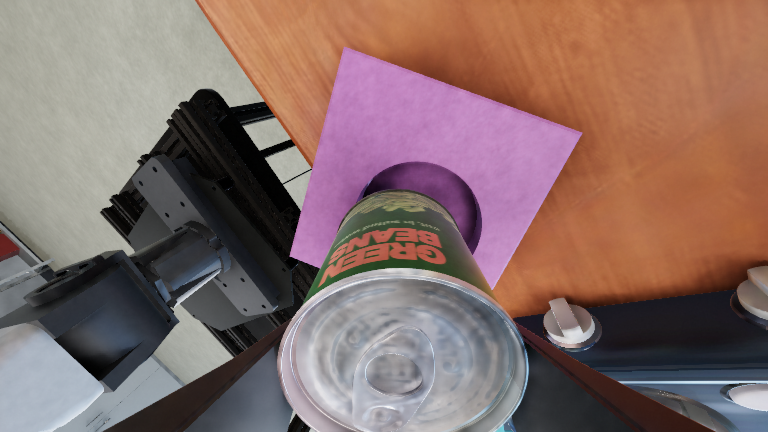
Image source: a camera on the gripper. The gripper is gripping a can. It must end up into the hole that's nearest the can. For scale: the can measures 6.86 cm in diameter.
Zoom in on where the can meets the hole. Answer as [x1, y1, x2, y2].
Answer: [210, 62, 580, 432]
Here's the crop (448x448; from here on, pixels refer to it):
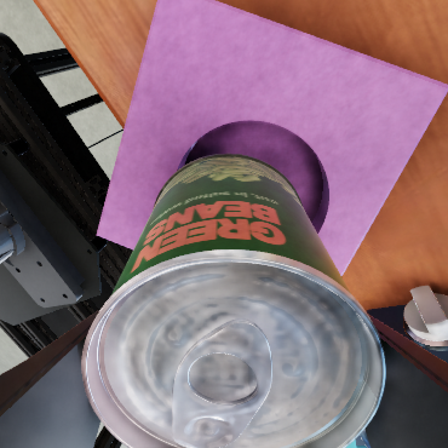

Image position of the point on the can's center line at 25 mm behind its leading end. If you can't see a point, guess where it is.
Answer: (228, 256)

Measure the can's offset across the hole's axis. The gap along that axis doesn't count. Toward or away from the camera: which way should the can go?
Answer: Toward the camera

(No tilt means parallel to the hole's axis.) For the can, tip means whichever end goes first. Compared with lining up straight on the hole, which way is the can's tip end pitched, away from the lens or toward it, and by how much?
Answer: Toward the lens, 2°

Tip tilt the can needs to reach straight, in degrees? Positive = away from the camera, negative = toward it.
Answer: +2°

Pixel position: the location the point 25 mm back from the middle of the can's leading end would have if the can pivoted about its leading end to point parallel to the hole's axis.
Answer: (220, 252)

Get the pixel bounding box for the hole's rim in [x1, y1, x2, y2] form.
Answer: [173, 120, 328, 267]

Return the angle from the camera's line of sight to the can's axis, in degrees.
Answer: 27

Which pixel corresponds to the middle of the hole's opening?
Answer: (248, 199)

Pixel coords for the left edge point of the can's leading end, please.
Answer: (152, 214)

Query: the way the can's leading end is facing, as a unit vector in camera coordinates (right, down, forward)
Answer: [0.04, -0.35, 0.94]

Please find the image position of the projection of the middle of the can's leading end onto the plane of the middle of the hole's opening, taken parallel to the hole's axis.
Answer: (228, 221)

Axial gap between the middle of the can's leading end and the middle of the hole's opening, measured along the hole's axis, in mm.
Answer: 5.8 mm

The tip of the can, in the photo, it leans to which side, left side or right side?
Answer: left

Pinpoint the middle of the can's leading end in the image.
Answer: (227, 226)
